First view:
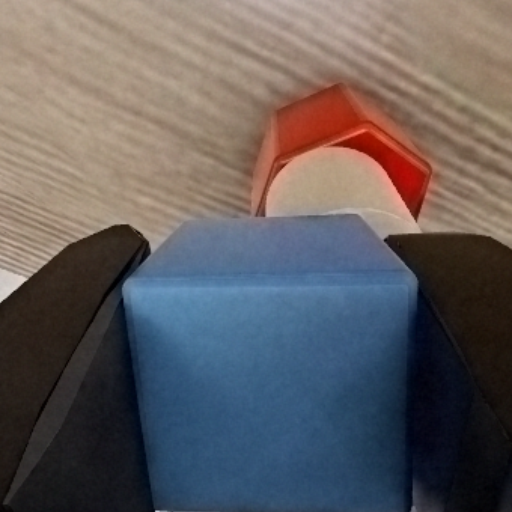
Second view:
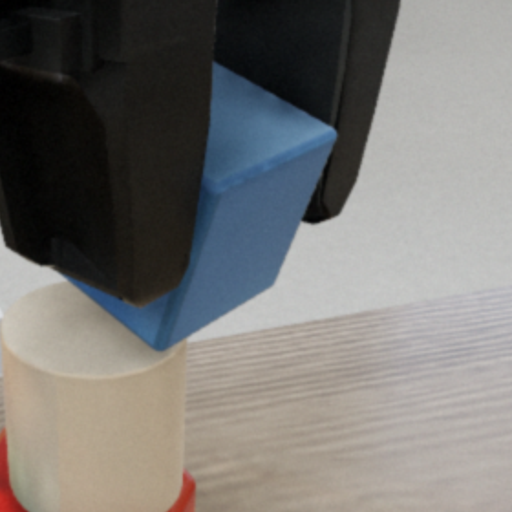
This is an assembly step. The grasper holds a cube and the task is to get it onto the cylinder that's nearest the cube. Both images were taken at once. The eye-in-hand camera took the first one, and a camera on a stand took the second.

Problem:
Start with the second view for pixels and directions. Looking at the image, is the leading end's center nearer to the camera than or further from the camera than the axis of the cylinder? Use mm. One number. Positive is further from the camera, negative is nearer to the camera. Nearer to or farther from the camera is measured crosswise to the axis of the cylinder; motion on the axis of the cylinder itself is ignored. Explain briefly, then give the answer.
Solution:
The second view: leading end at [151, 268], cylinder at [92, 321]
The first view: leading end at [272, 298], cylinder at [349, 283]
Let g be the gap along the axis, d the offset away from the second view's camera, and s the offset to the right in the second view
s ≈ 9.2 mm
In the second view it looks 8.4 mm out along the axis: 0.86 g + 0.52 d - 0.02 s = 8.4
In the first view it looks -12.7 mm across the axis (right is positive): -0.89 d - 0.46 s = -12.7
Solving: g = 4.2 mm, d = 9.5 mm
Final answer: 9.5
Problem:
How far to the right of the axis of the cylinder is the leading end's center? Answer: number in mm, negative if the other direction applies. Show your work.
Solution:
Leading end at [151, 268], cylinder at [92, 321]
Gap along the axis ≈ 4.3 mm
Pushed straight on, it lands at [151, 292]
Its miss has a component of 58.7 px to the right
Scale that way ≈ 6.39 px/mm
Offset = 58.7 / 6.39 = 9.2 mm
Final answer: 9.2
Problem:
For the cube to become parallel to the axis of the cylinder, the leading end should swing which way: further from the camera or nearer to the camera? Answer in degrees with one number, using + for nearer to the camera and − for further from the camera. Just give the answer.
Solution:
11
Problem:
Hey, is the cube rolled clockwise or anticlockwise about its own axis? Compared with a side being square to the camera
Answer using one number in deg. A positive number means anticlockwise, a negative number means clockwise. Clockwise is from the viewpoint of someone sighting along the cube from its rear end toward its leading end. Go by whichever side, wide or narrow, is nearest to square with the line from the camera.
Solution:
-30
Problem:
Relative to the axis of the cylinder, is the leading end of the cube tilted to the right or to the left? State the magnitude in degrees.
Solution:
13° left
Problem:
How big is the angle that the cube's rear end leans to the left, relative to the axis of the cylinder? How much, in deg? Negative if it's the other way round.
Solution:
-13
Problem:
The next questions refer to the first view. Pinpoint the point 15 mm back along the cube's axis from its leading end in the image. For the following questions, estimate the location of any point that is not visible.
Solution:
[272, 340]
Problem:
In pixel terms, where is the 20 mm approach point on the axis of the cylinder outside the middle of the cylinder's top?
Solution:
[373, 372]
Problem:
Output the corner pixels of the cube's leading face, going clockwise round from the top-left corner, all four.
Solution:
[179, 219], [362, 210], [362, 374], [194, 375]
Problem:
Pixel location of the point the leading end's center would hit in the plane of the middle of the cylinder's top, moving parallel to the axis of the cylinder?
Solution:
[272, 283]
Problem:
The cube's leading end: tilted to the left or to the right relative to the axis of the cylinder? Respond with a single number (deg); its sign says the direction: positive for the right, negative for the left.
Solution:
-1
